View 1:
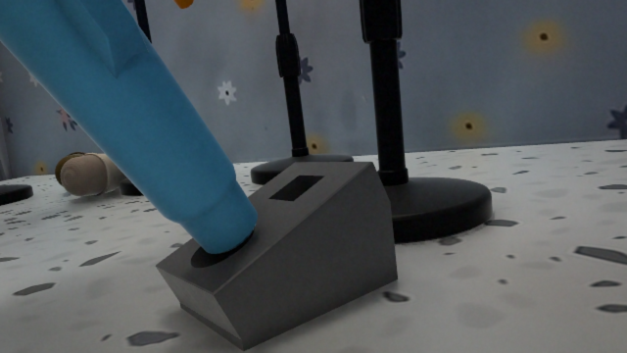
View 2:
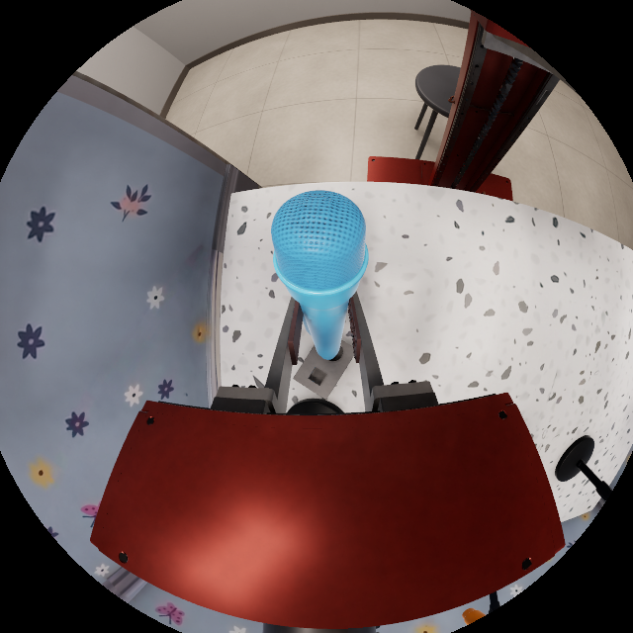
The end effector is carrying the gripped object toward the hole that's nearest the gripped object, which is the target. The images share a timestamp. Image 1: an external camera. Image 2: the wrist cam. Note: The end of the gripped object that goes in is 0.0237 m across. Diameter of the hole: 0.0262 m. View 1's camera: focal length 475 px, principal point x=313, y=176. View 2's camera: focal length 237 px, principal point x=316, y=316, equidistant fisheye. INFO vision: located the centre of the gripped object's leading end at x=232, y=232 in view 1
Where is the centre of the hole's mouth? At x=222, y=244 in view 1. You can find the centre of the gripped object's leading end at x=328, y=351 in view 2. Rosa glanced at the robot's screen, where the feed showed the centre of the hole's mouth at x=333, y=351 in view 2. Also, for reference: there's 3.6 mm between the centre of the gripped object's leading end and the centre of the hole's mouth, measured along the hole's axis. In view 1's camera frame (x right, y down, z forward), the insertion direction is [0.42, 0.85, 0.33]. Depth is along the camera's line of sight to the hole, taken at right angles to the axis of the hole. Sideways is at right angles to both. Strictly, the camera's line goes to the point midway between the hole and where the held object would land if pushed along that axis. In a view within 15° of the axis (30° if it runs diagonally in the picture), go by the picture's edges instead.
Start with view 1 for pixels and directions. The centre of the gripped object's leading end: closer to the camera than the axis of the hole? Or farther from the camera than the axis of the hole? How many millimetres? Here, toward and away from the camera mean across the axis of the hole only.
3.9 mm closer

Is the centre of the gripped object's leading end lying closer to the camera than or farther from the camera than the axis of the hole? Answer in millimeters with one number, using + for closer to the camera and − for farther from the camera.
+3.9

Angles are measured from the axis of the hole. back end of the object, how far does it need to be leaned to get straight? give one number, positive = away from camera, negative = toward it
+9°

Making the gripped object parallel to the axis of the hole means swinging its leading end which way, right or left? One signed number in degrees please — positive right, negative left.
-7

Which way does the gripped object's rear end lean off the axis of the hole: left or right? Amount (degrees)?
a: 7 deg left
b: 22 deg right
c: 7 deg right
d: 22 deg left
a

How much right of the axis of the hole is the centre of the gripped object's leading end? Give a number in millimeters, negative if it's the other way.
+5.5

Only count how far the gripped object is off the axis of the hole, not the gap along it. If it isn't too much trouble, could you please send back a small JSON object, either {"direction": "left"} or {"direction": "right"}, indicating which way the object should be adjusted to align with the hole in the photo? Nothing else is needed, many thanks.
{"direction": "left"}
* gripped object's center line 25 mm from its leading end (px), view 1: x=192, y=181
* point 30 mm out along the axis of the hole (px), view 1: x=181, y=176
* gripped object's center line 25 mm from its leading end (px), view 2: x=327, y=346
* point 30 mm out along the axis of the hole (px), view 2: x=333, y=349
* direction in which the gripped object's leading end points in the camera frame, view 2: [0.07, 0.40, 0.92]
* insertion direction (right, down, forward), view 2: [0.07, 0.21, 0.98]
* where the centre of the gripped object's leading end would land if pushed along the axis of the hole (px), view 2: x=328, y=351
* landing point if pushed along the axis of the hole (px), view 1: x=237, y=240

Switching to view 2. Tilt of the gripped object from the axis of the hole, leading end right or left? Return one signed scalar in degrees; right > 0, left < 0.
0
